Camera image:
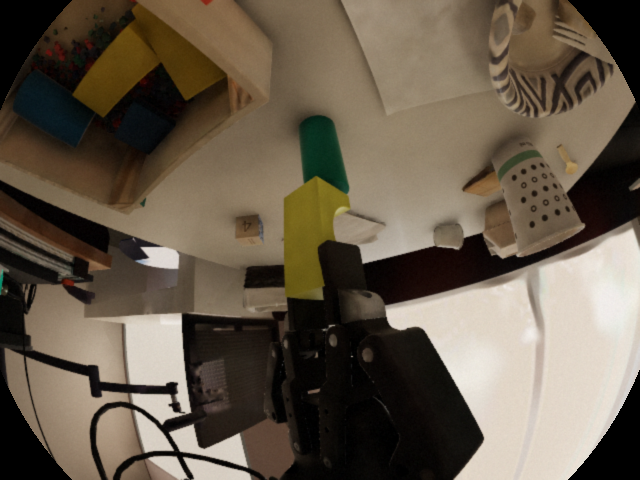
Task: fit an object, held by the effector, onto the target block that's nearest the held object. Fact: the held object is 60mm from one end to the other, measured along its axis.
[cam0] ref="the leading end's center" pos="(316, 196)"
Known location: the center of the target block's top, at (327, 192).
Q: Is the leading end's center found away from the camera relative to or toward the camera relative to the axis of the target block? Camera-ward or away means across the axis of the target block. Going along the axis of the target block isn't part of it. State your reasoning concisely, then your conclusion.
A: Leading end at (316, 196), target block at (327, 192)
Gap along the axis ≈ 3.4 mm
Pushed straight on, it lands at (315, 192)
Its miss has a component of 2.2 px toward the camera
Scale that way ≈ 0.84 px/mm
Offset = 2.2 / 0.84 = 2.6 mm
So: Toward
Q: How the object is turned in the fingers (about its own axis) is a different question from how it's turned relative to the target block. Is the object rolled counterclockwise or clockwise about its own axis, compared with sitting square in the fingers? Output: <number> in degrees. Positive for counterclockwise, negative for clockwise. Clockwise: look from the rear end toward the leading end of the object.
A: -12
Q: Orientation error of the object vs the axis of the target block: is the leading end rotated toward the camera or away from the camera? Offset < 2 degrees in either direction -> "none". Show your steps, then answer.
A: If it were straight, the object would be seen about 59° from end-on
It's seen about 55° from end-on
Its rear end leans 59 - 55 = 4° toward the camera, so its leading end points away from the camera
So: Away
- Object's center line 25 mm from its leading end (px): (319, 232)
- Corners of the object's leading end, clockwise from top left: (283, 198), (316, 175), (348, 195), (315, 213)
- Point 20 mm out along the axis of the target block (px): (331, 220)
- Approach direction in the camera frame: [-0.12, -0.93, 0.35]
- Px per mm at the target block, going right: 1.6
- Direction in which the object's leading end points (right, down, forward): [-0.08, -0.91, 0.42]
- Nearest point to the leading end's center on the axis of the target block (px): (328, 197)
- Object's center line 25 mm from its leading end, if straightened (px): (321, 234)
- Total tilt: 5 degrees
